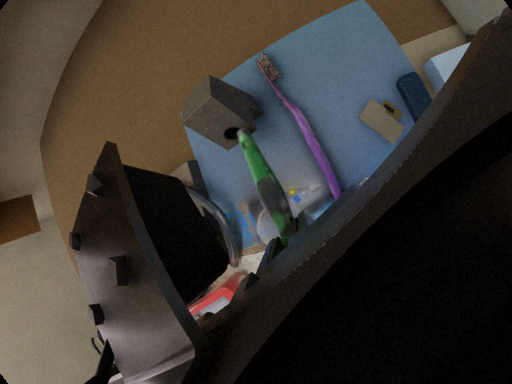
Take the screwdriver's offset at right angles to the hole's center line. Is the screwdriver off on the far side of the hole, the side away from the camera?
No

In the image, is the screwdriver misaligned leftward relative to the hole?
No

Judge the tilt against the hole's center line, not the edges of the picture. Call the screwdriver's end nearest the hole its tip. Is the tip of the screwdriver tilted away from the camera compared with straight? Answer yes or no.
yes

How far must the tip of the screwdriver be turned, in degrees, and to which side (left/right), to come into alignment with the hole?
8.6 degrees, right

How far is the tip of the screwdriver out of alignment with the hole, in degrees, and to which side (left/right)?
8.6 degrees, left
